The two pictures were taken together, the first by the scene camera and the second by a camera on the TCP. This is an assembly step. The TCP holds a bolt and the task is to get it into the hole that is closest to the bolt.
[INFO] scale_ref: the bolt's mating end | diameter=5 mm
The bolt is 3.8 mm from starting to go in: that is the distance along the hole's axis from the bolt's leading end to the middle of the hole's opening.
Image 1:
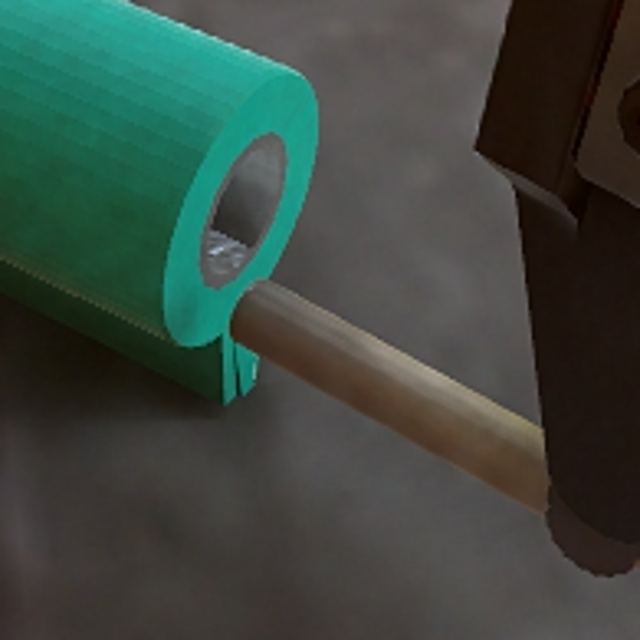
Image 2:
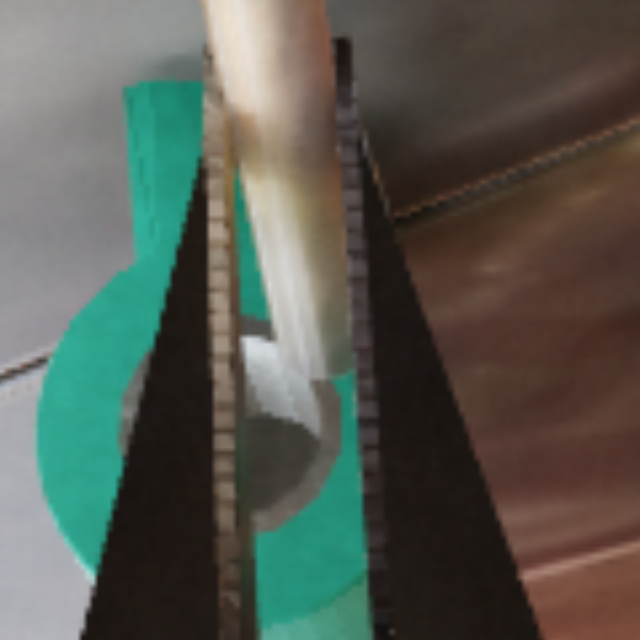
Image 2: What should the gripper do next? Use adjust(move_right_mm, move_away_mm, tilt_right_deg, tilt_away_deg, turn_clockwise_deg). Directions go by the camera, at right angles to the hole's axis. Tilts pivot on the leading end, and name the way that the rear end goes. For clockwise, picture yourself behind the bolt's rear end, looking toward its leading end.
adjust(-6.2, -1.5, -2, -3, 0)

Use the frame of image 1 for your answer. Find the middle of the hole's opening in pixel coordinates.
(244, 211)

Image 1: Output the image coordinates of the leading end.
(245, 307)

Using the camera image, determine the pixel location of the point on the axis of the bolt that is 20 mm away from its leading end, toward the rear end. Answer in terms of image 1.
(499, 448)

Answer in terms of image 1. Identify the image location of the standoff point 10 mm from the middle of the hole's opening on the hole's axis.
(366, 266)

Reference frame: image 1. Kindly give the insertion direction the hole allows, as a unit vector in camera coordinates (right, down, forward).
[-0.82, -0.33, 0.46]

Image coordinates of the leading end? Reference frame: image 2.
(323, 337)

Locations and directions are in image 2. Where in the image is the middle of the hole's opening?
(229, 424)

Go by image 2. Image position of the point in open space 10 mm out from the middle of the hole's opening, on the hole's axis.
(206, 367)

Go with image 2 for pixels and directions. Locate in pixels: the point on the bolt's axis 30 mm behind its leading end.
(277, 83)

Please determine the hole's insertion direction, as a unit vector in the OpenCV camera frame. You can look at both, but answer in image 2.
[0.19, 0.41, 0.89]

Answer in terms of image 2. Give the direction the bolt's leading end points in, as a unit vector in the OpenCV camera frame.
[0.16, 0.47, 0.87]

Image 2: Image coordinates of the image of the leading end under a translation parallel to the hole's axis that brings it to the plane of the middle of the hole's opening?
(330, 359)

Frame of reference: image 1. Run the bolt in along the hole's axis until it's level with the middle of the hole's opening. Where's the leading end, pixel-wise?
(200, 285)
